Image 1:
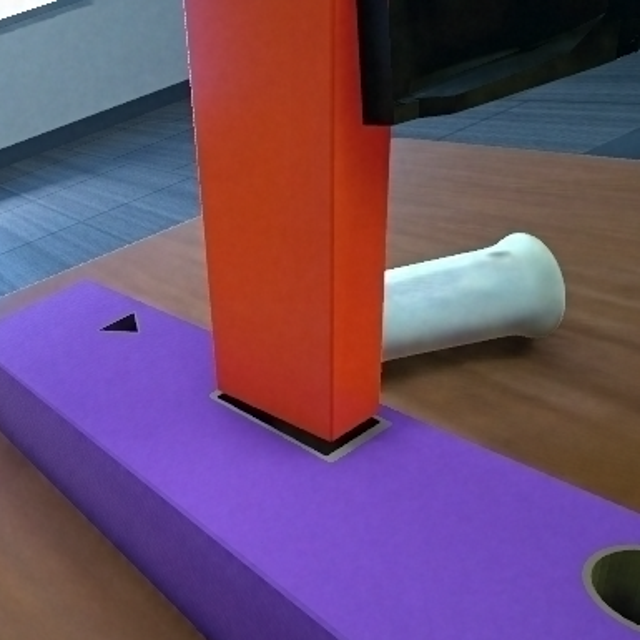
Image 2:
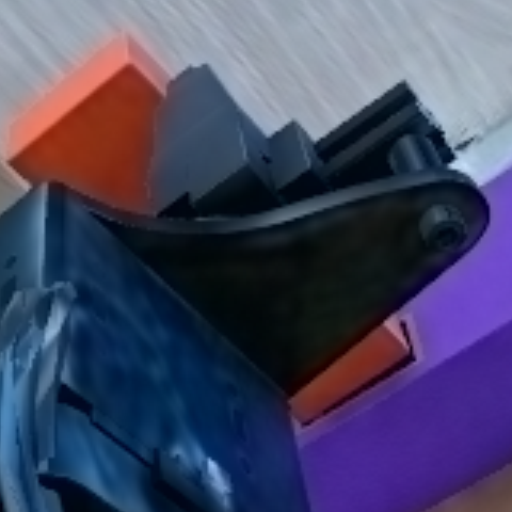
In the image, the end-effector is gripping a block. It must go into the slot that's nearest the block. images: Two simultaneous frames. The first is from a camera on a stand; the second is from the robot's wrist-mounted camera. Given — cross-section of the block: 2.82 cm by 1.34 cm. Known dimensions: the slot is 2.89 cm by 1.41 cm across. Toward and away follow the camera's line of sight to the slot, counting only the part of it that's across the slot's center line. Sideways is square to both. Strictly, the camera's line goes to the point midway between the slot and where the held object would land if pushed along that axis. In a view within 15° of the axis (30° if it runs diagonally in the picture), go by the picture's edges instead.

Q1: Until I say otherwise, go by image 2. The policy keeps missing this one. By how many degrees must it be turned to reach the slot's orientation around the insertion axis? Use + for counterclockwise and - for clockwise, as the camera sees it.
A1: -3°
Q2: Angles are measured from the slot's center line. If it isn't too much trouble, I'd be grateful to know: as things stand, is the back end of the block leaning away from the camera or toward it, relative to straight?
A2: Toward
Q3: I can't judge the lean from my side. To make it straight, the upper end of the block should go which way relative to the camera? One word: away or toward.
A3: away
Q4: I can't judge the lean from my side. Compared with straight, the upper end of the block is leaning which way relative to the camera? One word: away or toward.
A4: toward
